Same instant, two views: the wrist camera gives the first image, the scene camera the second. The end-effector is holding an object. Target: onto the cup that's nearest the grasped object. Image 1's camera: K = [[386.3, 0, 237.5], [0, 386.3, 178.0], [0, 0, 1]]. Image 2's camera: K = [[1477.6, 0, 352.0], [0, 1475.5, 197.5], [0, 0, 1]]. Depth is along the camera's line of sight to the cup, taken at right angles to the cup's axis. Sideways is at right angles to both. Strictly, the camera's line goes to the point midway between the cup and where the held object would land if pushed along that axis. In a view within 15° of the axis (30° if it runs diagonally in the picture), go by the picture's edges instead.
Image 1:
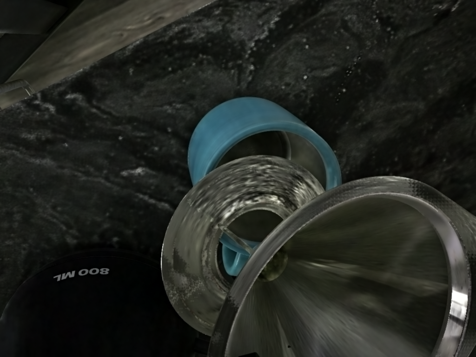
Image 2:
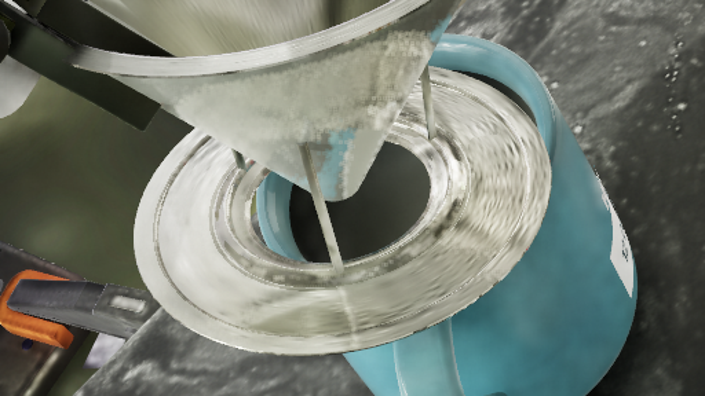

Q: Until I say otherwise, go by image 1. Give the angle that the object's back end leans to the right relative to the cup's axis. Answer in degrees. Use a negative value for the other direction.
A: 16
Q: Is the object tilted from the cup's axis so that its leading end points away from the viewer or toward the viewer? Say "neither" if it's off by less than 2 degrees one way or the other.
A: neither
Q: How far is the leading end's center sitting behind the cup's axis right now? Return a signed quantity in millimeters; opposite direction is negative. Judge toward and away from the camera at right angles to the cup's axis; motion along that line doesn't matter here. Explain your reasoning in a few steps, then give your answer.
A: Image 1: leading end at (255, 249), cup at (273, 194)
Image 2: leading end at (340, 199), cup at (399, 156)
Let g be the gap along the axis, d the offset away from image 1's camera, and s the offset to the right in image 1
s ≈ -22.7 mm
In image 1 it looks 18.2 mm out along the axis: 0.46 g + 0.88 d + 0.1 s = 18.2
In image 2 it looks -1.2 mm out along the axis: 0.67 g - 0.7 d + 0.24 s = -1.2
Solving: g = 19.8 mm, d = 12.9 mm
Answer: 12.9
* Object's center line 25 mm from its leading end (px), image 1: (279, 268)
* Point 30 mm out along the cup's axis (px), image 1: (289, 217)
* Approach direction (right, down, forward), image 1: [-0.18, -0.34, 0.92]
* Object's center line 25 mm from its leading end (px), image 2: (319, 118)
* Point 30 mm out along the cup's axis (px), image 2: (355, 85)
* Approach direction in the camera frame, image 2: [0.38, 0.55, 0.75]
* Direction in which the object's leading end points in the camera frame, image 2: [0.19, 0.73, 0.66]
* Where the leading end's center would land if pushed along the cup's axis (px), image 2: (371, 244)
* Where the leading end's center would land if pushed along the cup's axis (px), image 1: (247, 231)
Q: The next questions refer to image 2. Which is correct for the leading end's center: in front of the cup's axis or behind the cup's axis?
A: In front
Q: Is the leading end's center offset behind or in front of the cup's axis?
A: In front
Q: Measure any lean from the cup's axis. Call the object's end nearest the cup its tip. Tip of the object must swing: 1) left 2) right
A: 2
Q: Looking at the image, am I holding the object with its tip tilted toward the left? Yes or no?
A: Yes
